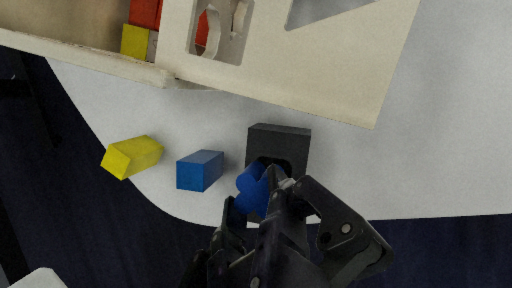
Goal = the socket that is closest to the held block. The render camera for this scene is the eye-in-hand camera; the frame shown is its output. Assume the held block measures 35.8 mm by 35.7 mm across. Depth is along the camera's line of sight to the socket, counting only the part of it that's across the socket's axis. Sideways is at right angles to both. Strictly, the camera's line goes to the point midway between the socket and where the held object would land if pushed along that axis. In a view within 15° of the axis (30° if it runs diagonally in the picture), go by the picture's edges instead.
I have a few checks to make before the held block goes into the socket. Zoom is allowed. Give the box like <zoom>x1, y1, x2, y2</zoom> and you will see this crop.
<zoom>230, 110, 340, 220</zoom>
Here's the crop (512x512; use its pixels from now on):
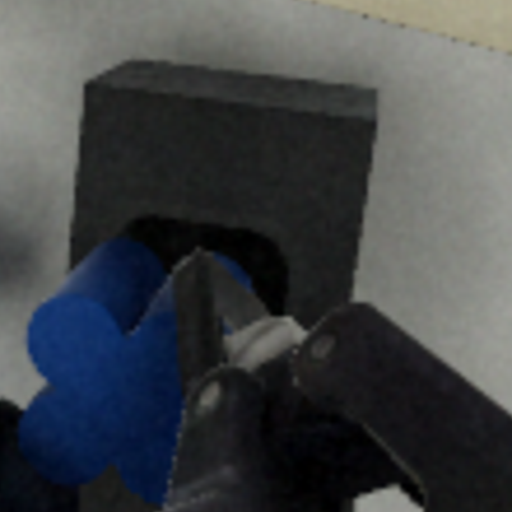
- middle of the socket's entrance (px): (192, 309)
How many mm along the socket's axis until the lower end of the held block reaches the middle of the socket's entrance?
Unclear at this size: probably 0 to 16 mm. A closer look would settle it.
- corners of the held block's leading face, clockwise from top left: (86, 232), (259, 259), (237, 425), (71, 394)
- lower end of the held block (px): (162, 328)
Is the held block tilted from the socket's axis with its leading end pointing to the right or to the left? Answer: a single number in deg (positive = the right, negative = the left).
+1
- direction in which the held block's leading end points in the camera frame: [0.22, -0.18, 0.96]
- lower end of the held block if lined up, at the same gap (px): (191, 312)
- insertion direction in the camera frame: [0.21, -0.19, 0.96]
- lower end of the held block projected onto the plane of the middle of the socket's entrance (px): (164, 325)
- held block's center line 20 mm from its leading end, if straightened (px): (143, 363)
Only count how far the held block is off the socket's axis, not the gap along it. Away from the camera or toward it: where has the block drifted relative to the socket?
Away from it
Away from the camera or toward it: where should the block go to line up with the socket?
Toward it
